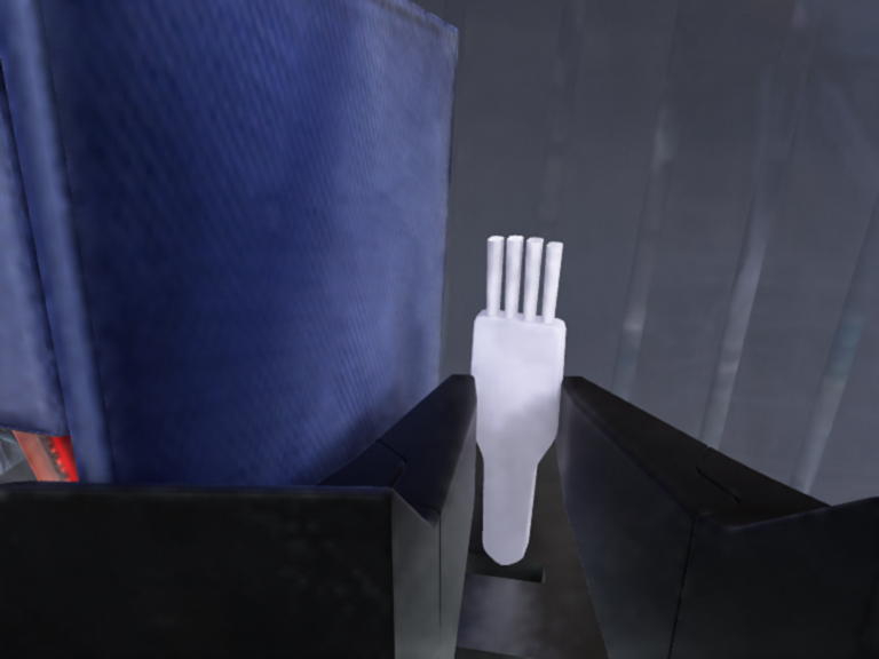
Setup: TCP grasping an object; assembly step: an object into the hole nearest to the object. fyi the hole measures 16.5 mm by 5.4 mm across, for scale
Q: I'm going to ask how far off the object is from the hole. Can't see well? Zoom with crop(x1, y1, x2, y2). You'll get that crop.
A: crop(300, 279, 680, 659)
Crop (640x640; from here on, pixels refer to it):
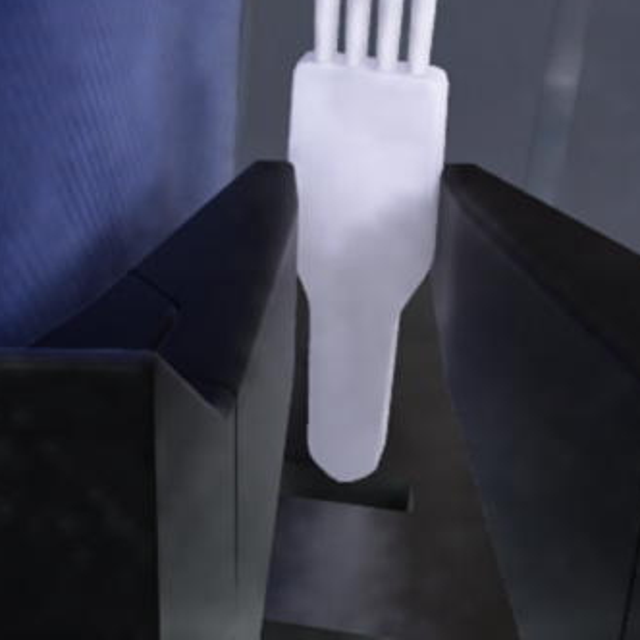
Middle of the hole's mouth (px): [339, 486]
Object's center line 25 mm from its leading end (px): [356, 282]
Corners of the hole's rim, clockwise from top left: [270, 460], [412, 479], [412, 513], [264, 492]
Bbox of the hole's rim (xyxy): [264, 460, 412, 513]
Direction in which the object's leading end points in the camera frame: [-0.01, 0.93, 0.38]
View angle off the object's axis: 48°
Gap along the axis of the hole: 0.2 cm
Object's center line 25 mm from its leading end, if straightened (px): [360, 278]
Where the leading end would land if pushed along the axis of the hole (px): [343, 487]

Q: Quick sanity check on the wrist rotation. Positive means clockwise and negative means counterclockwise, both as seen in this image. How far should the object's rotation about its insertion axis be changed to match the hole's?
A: -11°

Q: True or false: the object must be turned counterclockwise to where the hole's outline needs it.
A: True

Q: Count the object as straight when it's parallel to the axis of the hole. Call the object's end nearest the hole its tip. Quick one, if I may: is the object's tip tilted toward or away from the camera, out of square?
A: Away

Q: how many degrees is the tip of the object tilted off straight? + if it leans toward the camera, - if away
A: -2°

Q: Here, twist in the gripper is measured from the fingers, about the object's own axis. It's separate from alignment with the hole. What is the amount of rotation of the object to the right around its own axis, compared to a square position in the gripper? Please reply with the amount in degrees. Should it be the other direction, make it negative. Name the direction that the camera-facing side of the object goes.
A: -19

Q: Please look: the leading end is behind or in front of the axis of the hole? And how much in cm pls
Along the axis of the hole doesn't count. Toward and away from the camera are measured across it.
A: 0.0 cm

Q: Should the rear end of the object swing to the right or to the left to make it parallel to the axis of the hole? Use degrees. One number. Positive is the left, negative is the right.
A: -1

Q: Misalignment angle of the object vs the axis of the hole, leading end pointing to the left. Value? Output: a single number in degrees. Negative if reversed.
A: -1
